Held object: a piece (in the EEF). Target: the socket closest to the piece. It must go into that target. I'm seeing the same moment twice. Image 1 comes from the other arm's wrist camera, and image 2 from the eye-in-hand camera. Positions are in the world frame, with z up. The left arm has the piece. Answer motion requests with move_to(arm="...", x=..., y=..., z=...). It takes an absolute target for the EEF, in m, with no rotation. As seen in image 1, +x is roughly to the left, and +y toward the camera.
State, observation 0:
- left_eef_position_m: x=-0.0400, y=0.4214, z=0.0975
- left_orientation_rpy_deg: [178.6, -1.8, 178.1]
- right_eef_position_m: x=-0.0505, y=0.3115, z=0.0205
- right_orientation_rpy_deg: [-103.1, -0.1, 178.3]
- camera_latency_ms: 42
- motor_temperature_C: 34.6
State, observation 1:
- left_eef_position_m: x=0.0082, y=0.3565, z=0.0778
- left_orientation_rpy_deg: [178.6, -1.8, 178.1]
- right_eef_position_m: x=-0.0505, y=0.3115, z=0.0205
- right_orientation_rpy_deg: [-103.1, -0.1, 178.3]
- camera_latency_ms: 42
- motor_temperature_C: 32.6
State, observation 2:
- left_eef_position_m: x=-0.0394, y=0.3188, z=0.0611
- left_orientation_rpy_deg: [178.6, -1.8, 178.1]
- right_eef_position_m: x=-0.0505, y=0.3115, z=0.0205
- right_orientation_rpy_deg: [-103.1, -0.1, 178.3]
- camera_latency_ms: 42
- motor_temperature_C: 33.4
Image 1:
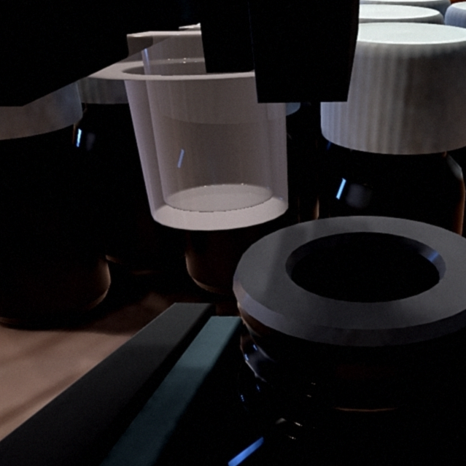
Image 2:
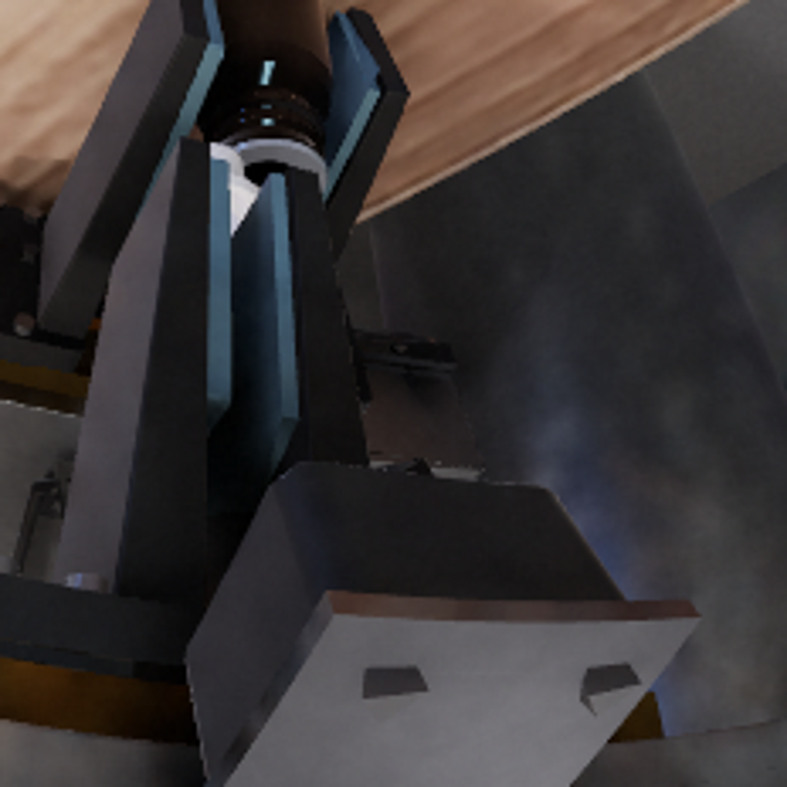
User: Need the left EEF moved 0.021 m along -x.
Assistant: move_to(arm="left", x=-0.0604, y=0.3188, z=0.0611)
